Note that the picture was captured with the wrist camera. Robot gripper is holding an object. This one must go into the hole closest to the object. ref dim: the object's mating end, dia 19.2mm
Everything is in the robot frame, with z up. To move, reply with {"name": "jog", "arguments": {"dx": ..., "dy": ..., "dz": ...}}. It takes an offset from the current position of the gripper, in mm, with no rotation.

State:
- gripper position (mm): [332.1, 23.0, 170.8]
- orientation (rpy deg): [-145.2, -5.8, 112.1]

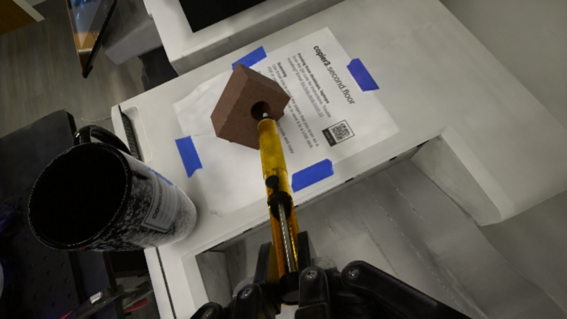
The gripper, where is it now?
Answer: [332.1, 23.0, 170.8]
